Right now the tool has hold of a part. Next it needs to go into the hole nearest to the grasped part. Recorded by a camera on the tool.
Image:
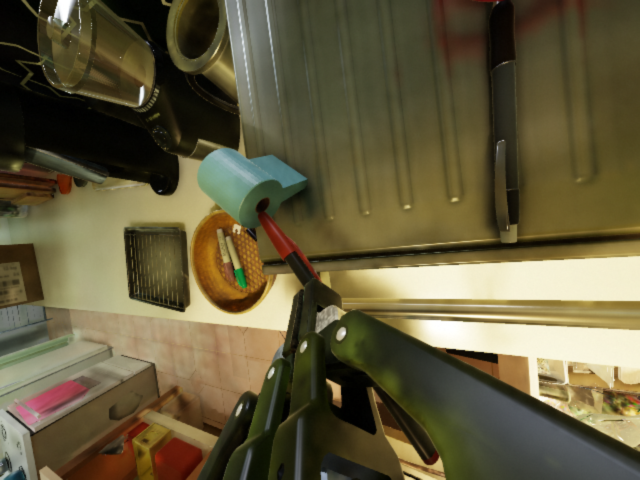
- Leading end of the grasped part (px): (261, 214)
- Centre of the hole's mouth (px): (262, 205)
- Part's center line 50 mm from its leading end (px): (302, 273)
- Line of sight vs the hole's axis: 56.3°
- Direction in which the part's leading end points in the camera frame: [-0.59, -0.74, 0.33]
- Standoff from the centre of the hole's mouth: 3.1 mm
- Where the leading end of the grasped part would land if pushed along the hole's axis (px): (258, 212)
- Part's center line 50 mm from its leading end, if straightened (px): (317, 259)
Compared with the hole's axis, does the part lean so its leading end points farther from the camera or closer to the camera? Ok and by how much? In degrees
Farther, 3.2°
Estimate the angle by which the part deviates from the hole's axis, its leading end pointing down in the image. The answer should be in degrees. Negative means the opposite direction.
-13.4
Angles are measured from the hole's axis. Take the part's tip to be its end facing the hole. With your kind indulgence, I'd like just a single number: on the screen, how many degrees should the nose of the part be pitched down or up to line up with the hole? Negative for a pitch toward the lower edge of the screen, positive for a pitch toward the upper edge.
-13.4°
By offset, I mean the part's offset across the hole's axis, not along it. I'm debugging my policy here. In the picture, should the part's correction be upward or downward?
Upward
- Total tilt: 13.7°
